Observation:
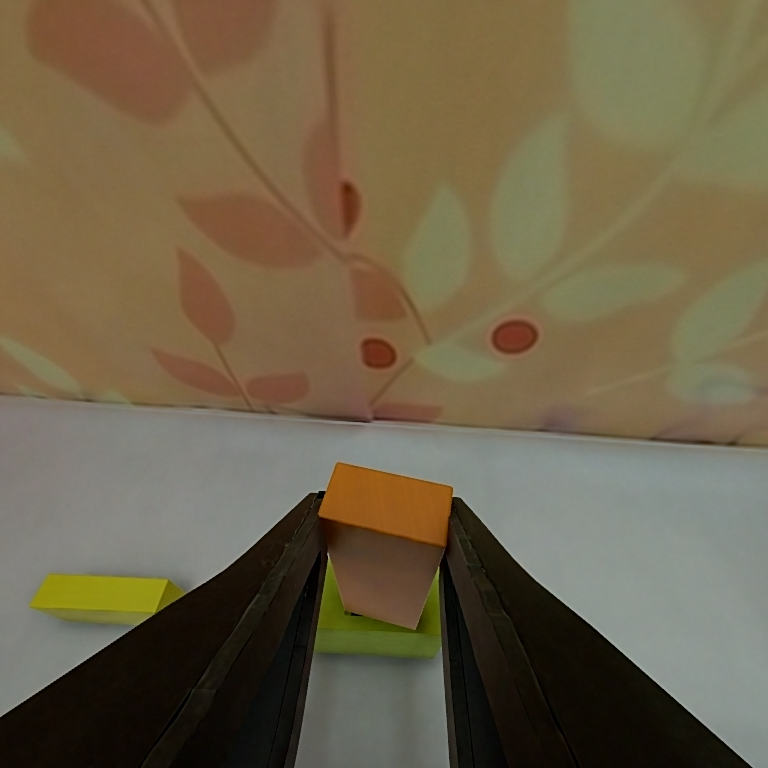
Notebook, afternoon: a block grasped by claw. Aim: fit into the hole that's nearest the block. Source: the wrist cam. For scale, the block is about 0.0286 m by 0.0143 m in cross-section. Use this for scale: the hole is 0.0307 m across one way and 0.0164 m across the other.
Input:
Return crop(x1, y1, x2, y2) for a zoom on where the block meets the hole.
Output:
crop(310, 440, 540, 670)
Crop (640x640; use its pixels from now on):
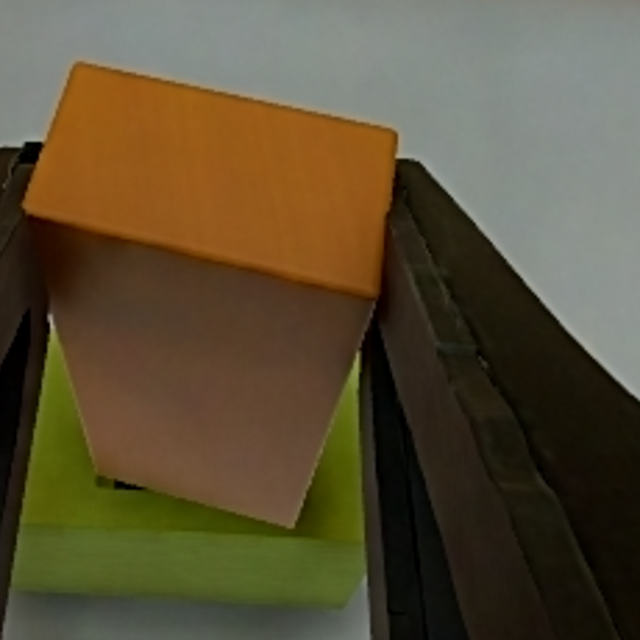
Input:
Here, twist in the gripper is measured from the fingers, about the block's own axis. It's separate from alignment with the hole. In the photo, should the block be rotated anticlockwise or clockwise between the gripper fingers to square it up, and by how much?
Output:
It should be rotated 10.2° anticlockwise between the fingers.
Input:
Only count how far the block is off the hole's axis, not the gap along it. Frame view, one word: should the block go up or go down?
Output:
up
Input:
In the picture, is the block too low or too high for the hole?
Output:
It's too low in the picture.
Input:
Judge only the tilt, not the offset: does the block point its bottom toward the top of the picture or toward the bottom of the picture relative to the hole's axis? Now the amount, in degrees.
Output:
1.1° up
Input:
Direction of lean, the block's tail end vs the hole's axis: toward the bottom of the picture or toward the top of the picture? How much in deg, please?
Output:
1.1° down
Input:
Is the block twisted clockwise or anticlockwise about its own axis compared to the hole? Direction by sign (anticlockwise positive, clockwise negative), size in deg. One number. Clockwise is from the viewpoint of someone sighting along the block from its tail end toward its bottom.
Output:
-10.5
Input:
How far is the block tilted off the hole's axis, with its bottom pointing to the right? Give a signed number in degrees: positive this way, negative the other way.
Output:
-0.1
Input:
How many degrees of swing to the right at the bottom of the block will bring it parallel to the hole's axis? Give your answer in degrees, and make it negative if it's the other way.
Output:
0.1
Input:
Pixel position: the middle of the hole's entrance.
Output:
[205, 429]
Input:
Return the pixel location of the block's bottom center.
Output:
[204, 446]
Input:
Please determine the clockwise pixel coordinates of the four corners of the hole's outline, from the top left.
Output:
[107, 364], [308, 375], [311, 499], [95, 487]
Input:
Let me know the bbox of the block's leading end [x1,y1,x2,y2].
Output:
[94, 369, 310, 530]
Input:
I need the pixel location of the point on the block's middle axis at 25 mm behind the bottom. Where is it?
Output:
[206, 395]
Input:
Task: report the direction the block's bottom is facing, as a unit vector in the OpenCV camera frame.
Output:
[-0.01, 0.68, 0.73]
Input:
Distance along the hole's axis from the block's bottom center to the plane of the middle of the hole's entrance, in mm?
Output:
Can't tell exactly from nearly end-on: roughly 0 to 18 mm. A side view would settle it.
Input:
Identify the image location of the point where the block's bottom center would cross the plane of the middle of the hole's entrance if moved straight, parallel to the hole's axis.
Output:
[204, 450]
